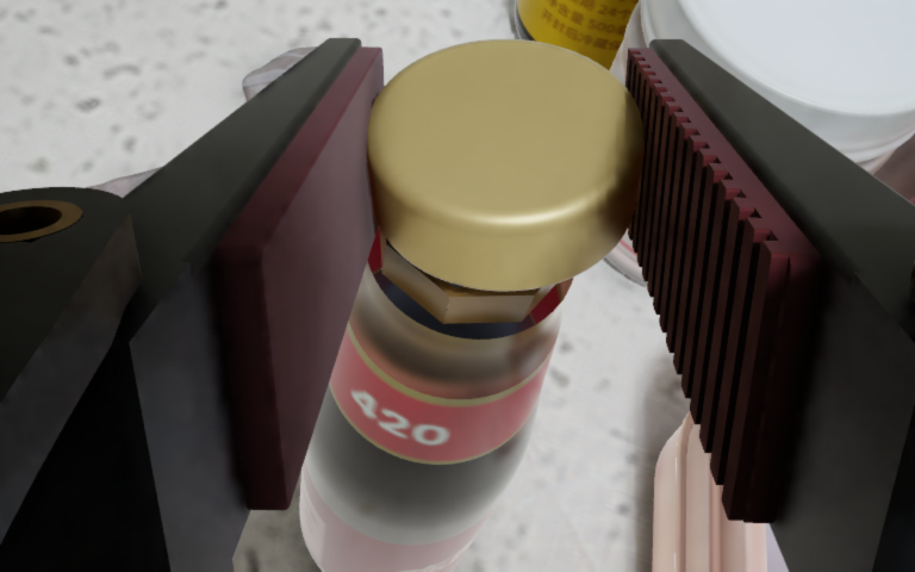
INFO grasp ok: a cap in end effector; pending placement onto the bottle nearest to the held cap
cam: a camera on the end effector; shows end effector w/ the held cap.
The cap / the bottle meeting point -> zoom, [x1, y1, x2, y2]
[210, 0, 690, 480]
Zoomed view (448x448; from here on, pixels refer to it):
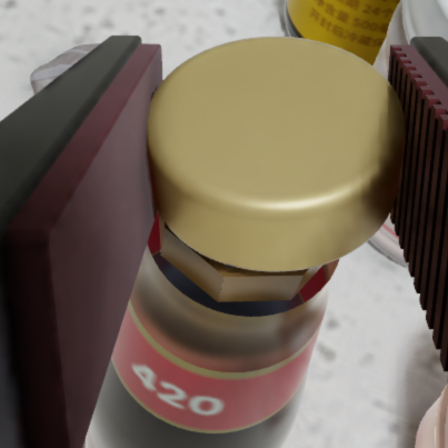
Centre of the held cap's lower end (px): [273, 178]
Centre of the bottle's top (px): [254, 193]
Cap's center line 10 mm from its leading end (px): [274, 122]
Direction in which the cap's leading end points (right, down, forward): [0.02, 0.63, 0.78]
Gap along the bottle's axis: 4.8 mm
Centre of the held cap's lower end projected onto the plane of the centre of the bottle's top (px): [267, 196]
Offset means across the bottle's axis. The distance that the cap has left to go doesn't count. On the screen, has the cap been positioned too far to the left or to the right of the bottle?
It has been positioned too far to the right.
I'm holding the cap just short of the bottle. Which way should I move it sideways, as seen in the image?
Left.
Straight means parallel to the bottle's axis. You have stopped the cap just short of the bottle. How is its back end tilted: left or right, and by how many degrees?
Left, 12°
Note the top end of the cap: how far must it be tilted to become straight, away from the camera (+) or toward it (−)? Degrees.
-9°
